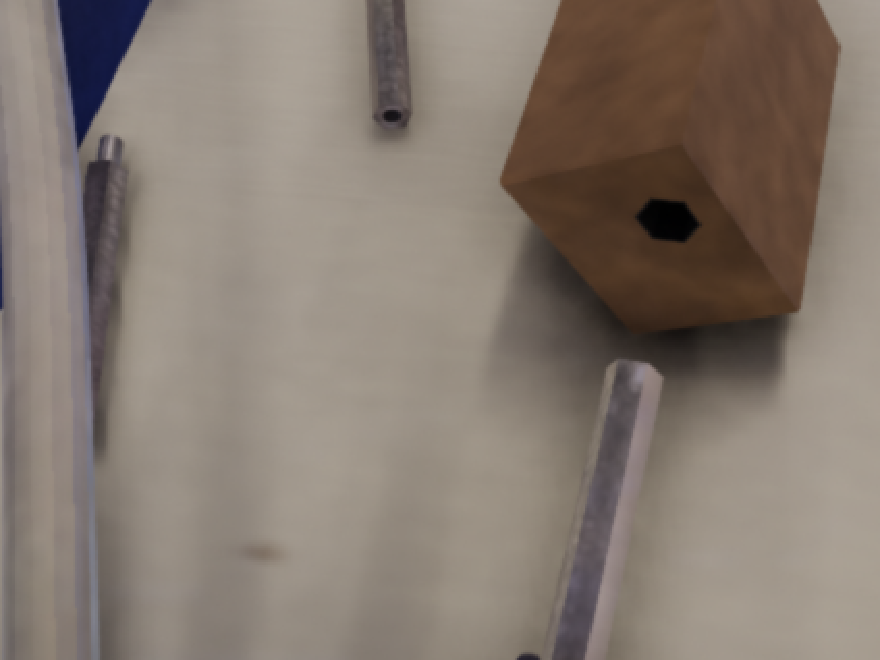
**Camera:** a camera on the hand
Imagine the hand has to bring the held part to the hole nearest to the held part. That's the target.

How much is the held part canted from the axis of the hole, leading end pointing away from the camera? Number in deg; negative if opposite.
-8
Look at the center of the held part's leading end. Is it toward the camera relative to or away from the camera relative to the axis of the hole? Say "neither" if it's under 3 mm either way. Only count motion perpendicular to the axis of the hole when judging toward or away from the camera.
neither
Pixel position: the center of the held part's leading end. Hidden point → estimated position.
[635, 372]
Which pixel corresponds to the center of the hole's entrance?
[667, 220]
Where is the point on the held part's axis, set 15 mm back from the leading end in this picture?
[602, 523]
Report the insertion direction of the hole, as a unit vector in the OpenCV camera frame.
[0.22, -0.82, 0.52]
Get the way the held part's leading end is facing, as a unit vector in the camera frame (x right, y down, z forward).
[0.21, -0.89, 0.40]
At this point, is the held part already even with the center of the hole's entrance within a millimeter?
No
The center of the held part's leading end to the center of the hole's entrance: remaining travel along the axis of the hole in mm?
18 mm
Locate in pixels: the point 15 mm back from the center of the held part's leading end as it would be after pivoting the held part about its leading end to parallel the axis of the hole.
[601, 515]
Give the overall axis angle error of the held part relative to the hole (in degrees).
8 degrees
